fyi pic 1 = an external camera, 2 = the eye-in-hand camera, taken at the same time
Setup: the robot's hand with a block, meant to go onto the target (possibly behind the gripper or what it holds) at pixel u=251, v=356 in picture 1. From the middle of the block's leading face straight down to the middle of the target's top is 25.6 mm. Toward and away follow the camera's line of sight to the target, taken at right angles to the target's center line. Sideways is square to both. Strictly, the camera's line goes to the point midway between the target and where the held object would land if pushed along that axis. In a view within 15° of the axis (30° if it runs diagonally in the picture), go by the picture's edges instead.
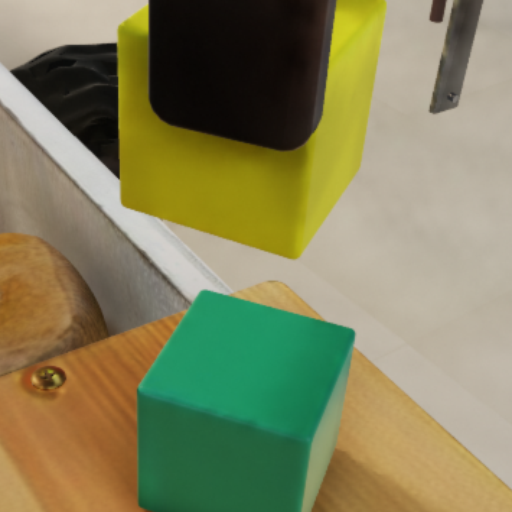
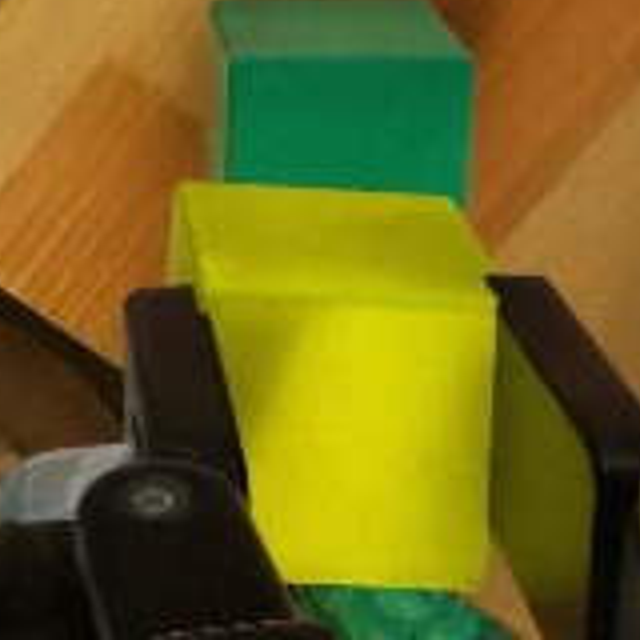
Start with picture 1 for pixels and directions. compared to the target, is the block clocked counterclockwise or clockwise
clockwise

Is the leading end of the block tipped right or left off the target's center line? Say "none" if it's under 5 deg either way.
none

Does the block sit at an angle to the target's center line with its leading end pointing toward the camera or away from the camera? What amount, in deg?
1 deg away

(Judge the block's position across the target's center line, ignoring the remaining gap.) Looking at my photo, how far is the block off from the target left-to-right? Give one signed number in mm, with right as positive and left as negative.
-3.3 mm

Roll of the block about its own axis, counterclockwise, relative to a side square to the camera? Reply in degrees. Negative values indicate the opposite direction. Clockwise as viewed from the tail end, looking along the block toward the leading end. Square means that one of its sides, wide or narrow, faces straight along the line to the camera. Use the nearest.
-21

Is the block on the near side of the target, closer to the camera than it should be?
No

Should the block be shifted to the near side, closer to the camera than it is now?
Yes

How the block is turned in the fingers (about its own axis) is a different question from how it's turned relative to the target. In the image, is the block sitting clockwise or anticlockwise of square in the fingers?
clockwise

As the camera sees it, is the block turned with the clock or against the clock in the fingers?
with

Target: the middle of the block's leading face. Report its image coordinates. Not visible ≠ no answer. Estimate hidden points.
x=244, y=188

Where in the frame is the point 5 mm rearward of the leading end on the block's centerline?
x=246, y=161

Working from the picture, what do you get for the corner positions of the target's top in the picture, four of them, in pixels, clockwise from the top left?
x=201, y=286, x=357, y=327, x=310, y=440, x=135, y=388

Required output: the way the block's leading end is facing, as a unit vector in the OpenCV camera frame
[-0.06, 0.77, 0.64]

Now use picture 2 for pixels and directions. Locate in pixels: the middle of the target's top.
x=348, y=176

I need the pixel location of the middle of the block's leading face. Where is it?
x=299, y=314

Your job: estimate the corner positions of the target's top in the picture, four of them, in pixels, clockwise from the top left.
x=230, y=60, x=477, y=59, x=462, y=287, x=224, y=289

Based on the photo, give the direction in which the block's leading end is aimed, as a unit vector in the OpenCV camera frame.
[-0.02, -0.28, 0.96]

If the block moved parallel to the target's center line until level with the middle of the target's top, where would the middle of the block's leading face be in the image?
x=270, y=225

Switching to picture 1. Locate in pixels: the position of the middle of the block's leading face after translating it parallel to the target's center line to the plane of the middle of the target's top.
x=235, y=314
